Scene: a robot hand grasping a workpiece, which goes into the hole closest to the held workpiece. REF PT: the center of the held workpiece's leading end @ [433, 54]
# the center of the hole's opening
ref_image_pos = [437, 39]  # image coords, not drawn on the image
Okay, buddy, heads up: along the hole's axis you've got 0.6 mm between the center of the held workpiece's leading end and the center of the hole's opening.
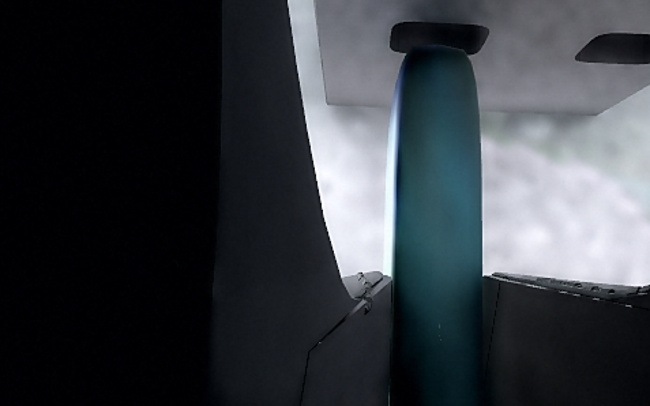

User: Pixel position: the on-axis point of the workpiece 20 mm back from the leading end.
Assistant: [432, 182]

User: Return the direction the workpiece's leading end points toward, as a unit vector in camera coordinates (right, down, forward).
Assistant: [0.00, -0.97, 0.23]

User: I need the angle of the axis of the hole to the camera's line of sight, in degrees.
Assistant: 75

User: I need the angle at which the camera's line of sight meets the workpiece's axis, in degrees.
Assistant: 66

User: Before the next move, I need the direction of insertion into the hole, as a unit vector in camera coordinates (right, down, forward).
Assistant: [0.01, -1.00, 0.06]

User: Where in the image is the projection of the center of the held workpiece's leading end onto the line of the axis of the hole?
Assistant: [437, 44]

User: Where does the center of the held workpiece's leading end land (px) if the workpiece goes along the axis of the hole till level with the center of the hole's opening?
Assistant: [433, 50]

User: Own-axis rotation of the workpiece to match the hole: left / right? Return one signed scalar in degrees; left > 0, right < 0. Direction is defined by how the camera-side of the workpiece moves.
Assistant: 4

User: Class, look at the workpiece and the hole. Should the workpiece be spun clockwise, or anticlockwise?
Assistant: anticlockwise

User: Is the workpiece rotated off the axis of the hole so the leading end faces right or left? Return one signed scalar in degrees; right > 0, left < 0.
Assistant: 0

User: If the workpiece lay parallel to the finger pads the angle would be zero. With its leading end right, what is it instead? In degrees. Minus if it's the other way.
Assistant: 0

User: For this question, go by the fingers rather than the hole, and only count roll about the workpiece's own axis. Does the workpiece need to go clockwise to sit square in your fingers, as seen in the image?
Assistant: No

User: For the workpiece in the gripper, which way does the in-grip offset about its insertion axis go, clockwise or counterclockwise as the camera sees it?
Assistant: clockwise

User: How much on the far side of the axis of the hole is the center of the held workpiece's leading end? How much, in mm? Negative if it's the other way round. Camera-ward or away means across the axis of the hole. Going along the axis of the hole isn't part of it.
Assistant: 6

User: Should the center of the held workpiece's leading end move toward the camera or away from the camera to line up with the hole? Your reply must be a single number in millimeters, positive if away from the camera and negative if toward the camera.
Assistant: -6

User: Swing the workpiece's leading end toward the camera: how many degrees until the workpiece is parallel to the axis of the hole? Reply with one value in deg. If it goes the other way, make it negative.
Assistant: 10
